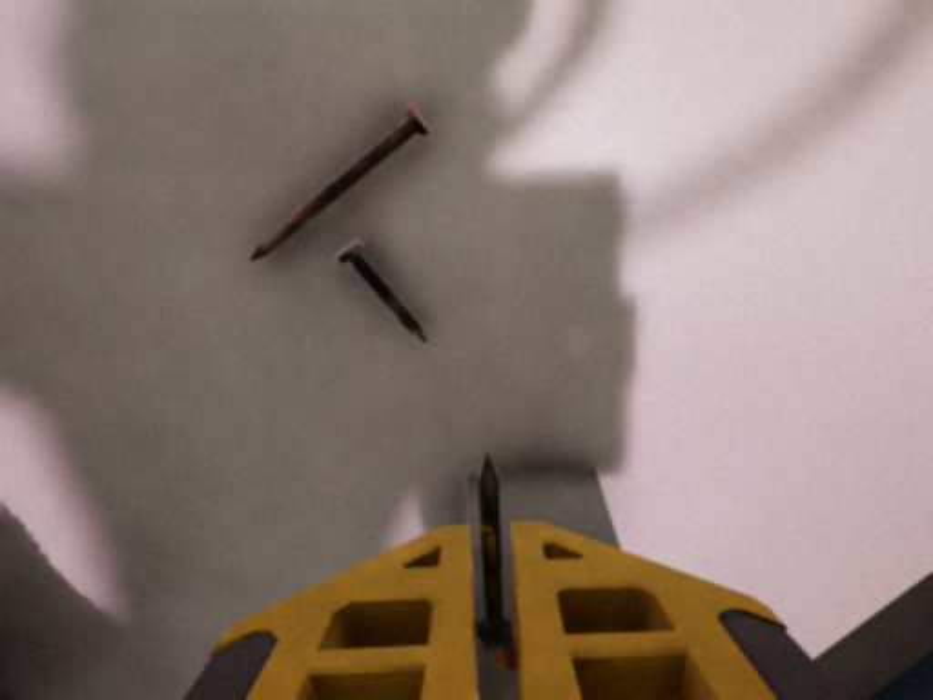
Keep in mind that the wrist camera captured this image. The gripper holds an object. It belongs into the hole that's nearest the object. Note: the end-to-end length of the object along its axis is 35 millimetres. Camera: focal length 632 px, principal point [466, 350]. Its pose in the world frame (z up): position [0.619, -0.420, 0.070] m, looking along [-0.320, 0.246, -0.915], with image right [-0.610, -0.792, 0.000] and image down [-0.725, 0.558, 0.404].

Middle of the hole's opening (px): [512, 651]
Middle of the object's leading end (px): [494, 636]
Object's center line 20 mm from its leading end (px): [490, 538]
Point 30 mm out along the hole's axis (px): [504, 501]
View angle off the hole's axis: 41°
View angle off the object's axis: 40°
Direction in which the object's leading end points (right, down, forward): [0.05, 0.90, 0.44]
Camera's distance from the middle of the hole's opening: 11.4 cm
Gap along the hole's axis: 6 mm
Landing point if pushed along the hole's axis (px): [496, 662]

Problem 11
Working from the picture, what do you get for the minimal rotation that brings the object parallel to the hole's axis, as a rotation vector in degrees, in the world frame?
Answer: [1, 2, 1]

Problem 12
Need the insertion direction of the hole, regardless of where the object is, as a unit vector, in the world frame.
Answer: [-0.83, 0.55, 0.00]

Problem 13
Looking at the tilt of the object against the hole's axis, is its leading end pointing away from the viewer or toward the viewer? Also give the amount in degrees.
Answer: 2° away

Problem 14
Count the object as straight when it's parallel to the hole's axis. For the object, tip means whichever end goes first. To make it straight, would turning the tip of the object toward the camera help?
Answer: Yes

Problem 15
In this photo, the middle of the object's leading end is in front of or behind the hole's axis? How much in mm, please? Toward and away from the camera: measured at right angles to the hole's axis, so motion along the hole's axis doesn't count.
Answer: 2 mm in front

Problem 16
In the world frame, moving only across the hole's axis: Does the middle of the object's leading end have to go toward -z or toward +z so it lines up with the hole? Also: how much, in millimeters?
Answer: 2 mm -z

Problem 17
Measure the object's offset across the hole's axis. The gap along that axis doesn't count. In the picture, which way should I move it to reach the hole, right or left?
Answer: right

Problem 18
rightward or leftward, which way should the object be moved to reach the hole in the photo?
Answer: rightward

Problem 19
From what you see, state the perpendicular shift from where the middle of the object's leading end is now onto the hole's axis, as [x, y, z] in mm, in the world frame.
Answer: [-1.5, -2.3, -1.9]

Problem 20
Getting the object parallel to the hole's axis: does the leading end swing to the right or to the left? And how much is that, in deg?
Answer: 1° right
